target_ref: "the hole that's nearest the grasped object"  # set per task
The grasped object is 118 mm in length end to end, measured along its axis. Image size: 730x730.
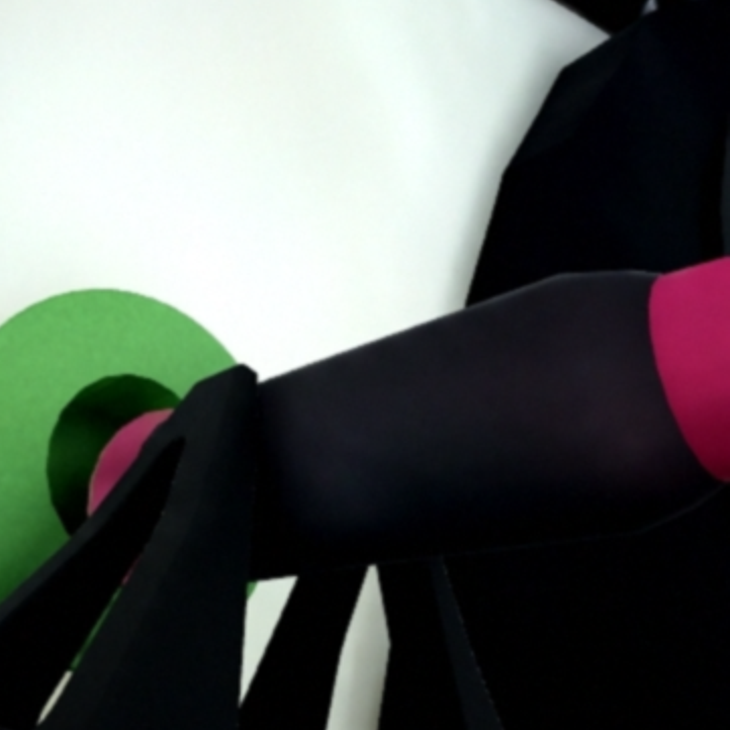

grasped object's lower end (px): [168, 504]
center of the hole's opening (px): [135, 467]
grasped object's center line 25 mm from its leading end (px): [237, 492]
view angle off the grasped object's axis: 32°
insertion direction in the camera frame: [-0.58, 0.28, 0.77]
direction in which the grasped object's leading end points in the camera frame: [-0.58, 0.27, 0.77]
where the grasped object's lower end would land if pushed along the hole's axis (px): [160, 505]

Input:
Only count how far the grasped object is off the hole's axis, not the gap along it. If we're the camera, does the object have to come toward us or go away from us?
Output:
toward us

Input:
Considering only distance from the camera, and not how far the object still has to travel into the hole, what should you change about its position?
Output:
Move it closer to the camera

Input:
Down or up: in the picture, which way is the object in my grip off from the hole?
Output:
down

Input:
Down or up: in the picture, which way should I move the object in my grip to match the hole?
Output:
up

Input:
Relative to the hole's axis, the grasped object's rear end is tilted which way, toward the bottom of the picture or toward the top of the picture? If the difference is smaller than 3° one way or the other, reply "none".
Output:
none

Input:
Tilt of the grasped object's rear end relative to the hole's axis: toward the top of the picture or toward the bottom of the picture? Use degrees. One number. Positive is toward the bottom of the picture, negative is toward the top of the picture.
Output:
0
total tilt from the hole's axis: 0°
